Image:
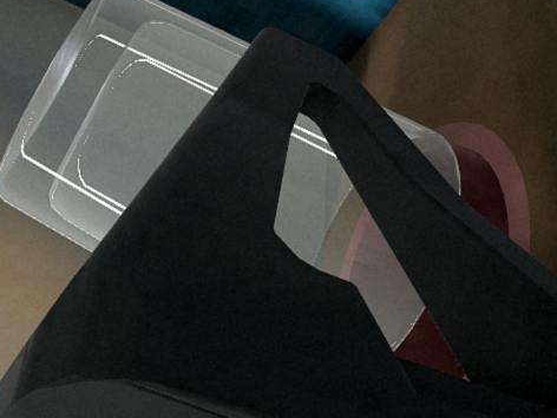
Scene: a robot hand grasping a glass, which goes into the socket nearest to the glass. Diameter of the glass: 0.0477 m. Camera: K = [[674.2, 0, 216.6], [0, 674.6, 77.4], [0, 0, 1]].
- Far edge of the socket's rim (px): (356,249)
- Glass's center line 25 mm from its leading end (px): (250,187)
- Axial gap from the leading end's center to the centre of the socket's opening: 9 mm
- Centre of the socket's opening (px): (414,271)
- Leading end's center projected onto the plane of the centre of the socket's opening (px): (417,268)
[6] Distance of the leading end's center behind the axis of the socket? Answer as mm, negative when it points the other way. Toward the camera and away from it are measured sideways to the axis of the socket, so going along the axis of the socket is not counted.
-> -1
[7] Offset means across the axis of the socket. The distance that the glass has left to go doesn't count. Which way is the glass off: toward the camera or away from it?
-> Toward the camera, 1 mm.
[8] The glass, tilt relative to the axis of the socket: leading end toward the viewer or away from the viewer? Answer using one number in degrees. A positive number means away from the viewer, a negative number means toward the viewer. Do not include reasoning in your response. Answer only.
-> -1
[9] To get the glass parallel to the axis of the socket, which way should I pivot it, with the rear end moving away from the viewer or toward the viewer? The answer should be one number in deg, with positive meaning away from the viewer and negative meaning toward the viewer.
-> -1
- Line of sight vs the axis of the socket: 59°
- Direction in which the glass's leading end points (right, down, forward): [0.87, 0.48, 0.13]
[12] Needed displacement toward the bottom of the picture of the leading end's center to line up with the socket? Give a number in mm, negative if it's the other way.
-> 1
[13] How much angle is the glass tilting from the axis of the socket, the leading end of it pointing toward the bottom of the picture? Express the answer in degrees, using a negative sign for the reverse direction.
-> 6
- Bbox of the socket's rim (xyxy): [344, 144, 508, 416]
